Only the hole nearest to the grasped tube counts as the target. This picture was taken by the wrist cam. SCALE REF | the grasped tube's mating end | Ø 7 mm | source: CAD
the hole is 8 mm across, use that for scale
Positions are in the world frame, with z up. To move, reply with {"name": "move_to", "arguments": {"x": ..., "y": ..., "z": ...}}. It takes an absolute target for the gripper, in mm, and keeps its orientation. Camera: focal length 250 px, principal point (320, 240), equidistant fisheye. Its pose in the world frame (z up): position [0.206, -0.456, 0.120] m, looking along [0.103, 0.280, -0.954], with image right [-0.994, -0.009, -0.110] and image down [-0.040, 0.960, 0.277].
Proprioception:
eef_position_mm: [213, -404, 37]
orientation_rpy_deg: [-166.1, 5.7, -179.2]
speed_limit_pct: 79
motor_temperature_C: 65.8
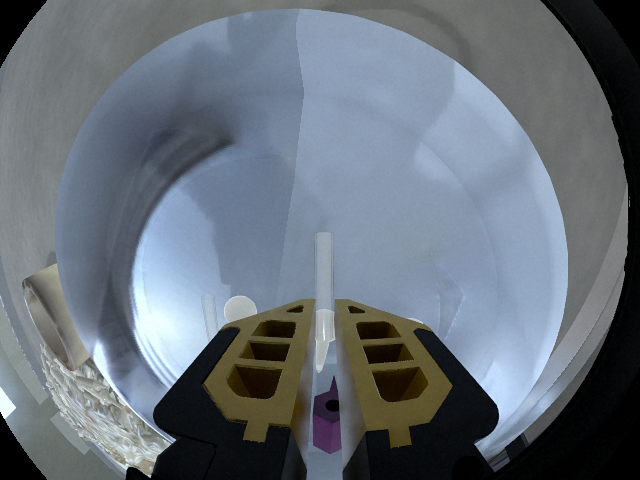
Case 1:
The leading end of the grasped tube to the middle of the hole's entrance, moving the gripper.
{"name": "move_to", "arguments": {"x": 207, "y": -360, "z": 38}}
